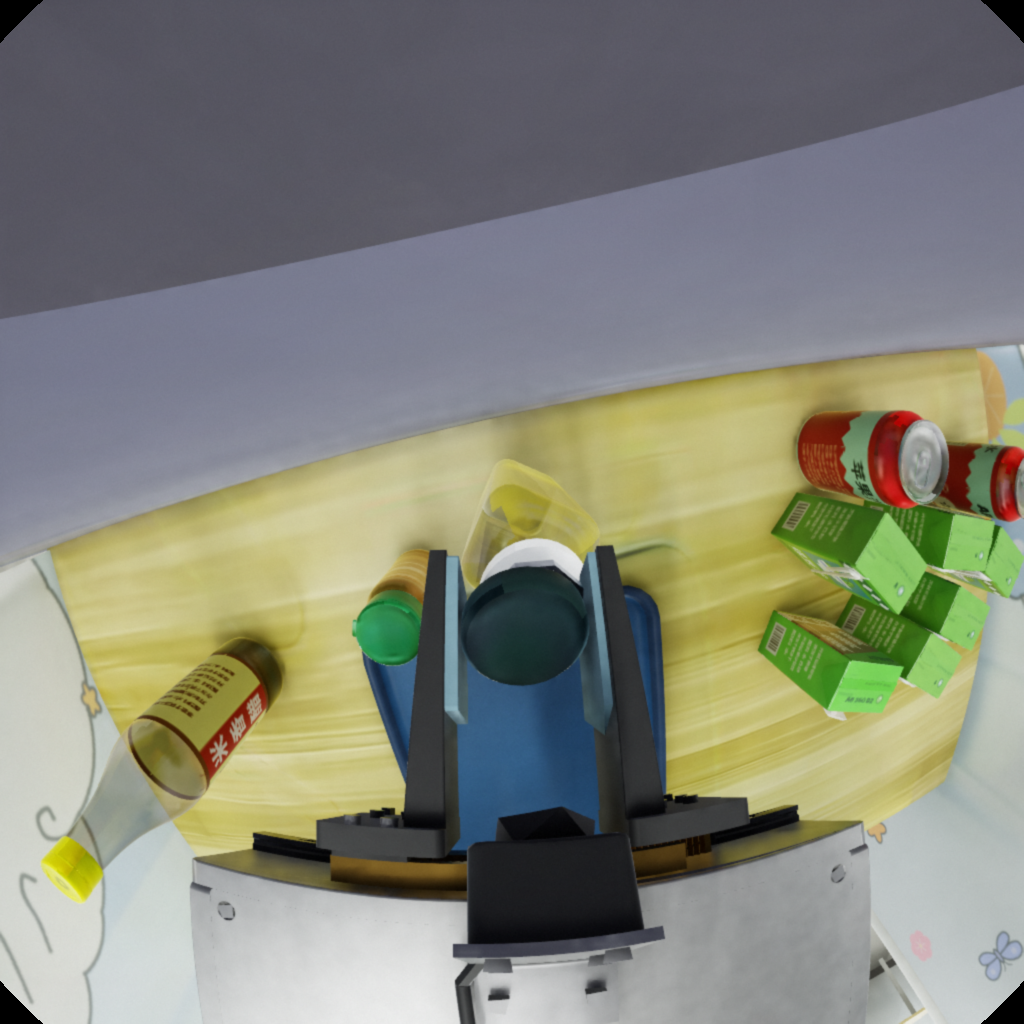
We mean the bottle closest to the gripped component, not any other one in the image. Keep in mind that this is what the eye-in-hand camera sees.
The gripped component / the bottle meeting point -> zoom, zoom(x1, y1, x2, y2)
zoom(440, 480, 660, 700)
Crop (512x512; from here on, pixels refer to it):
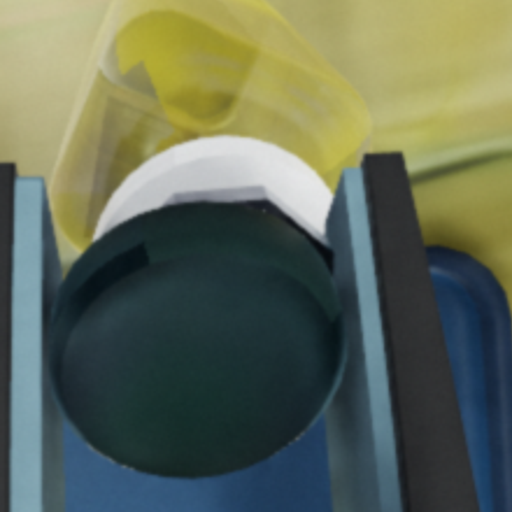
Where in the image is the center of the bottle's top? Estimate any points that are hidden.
(228, 307)
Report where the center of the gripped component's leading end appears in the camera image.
(194, 328)
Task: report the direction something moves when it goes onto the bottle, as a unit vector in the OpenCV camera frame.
[-0.02, -0.17, 0.98]
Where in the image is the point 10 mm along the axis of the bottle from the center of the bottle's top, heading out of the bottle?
(235, 342)
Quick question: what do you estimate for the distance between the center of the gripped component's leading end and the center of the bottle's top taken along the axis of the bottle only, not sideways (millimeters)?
4.2 mm
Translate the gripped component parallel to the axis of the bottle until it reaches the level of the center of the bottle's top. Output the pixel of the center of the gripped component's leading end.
(192, 314)
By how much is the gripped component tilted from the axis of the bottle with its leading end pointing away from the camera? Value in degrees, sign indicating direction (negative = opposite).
-9
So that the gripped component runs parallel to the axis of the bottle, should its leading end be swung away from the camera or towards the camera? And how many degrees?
Away, 9°
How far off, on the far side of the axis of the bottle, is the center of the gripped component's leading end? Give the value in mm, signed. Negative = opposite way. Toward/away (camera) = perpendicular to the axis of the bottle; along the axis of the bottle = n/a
0.2
